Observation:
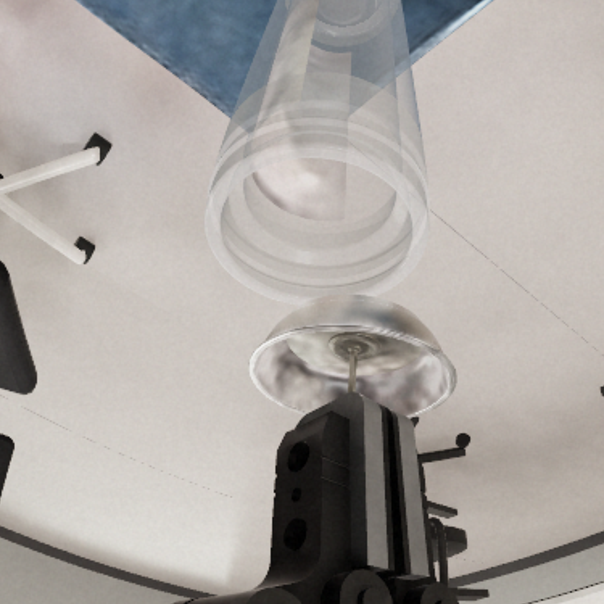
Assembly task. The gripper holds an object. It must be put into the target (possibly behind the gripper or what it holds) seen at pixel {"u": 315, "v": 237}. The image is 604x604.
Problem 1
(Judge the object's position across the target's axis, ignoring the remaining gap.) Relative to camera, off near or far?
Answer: Far
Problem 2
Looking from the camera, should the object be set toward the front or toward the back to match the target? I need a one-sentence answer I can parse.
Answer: It should be set toward the front.
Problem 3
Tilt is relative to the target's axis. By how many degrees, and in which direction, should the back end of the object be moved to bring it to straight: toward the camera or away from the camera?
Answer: 4°, toward the camera
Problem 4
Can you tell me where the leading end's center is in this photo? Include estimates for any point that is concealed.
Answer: (355, 328)
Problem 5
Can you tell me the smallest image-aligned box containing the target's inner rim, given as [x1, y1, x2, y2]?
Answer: [219, 159, 413, 299]
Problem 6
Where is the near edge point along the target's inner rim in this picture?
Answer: (316, 158)
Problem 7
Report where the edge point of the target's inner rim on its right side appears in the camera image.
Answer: (413, 240)
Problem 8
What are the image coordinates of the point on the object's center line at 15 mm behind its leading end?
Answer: (352, 383)
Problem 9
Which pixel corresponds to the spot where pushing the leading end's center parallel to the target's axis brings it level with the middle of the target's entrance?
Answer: (354, 243)
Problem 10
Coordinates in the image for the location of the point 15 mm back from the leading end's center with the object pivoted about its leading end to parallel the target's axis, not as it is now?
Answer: (356, 381)
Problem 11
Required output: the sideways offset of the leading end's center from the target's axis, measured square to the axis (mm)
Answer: 11 mm
